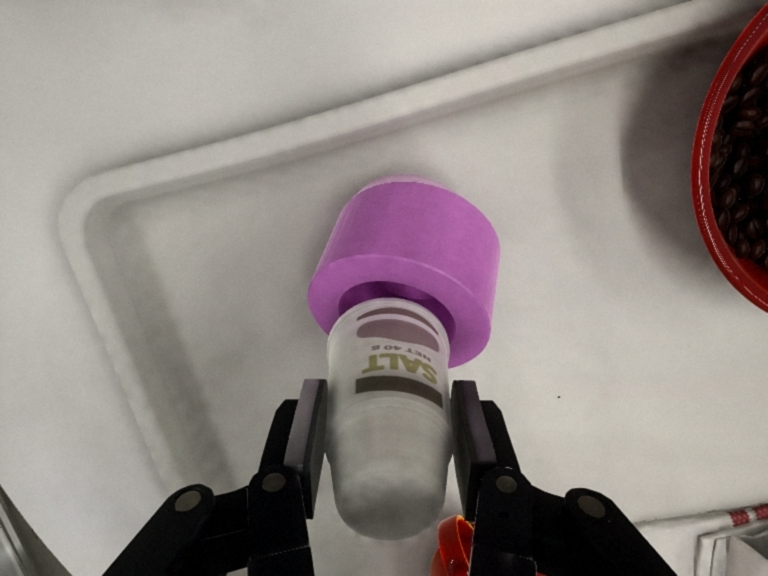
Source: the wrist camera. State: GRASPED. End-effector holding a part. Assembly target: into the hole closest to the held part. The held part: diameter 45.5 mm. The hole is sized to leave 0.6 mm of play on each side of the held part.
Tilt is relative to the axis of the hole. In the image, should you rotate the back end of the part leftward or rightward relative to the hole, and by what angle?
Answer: Leftward, 9.1°

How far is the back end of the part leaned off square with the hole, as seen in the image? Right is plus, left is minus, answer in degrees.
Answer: 9.1°

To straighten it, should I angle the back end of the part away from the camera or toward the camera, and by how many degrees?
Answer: Away from the camera, 25.0 degrees

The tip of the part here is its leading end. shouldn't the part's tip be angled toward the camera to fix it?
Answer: yes
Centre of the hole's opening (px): (395, 321)
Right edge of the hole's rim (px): (454, 337)
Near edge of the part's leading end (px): (397, 297)
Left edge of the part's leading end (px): (328, 338)
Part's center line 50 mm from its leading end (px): (389, 449)
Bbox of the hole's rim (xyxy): [338, 281, 455, 355]
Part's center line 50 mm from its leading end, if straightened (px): (351, 482)
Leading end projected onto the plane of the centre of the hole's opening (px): (395, 322)
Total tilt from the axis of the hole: 26.5 deg
